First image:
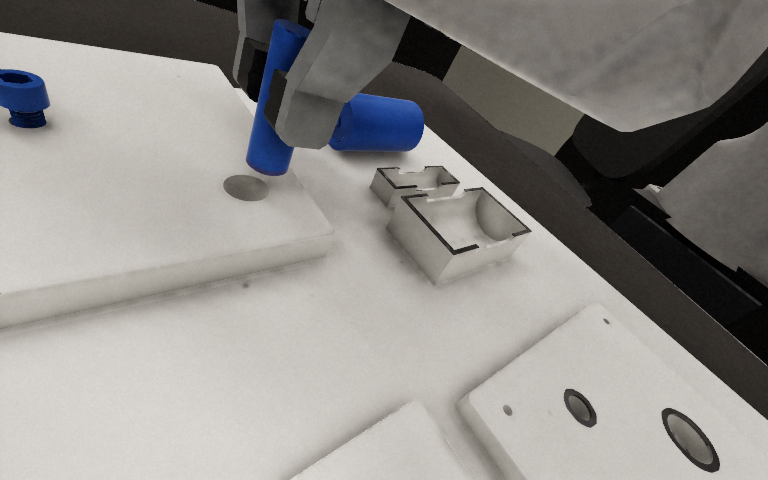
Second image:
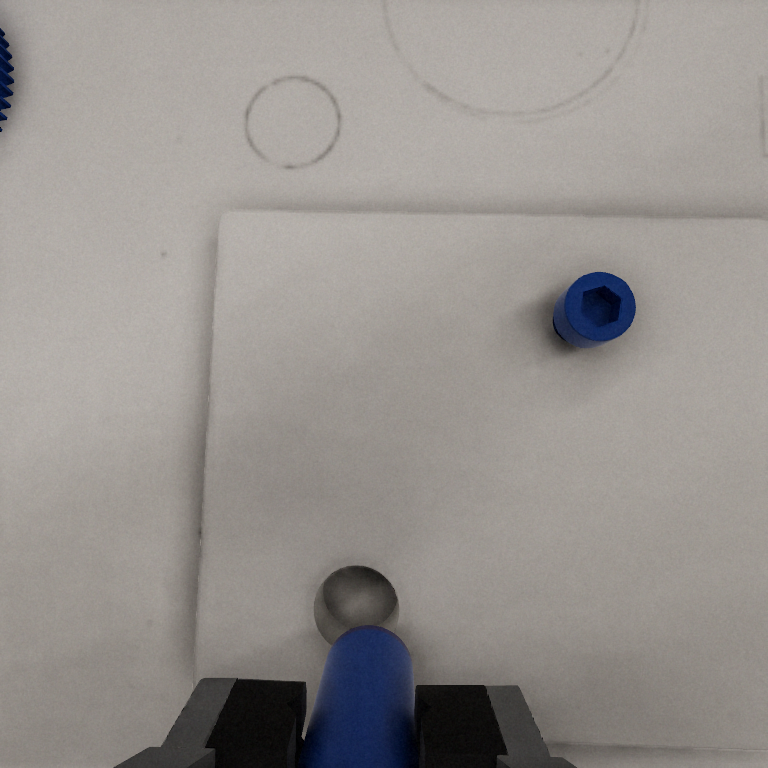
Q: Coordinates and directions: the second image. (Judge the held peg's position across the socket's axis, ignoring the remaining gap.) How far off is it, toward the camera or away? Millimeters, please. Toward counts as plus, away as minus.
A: -7.5 mm
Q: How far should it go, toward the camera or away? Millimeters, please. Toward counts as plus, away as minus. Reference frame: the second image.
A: +7.5 mm
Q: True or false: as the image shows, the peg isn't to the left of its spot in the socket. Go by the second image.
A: True
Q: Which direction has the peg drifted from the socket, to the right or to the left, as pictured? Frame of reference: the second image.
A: It has drifted to the right.
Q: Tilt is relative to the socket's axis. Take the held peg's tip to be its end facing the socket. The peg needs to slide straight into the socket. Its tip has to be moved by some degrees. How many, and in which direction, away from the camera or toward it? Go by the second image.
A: 3.6 degrees, away from the camera.
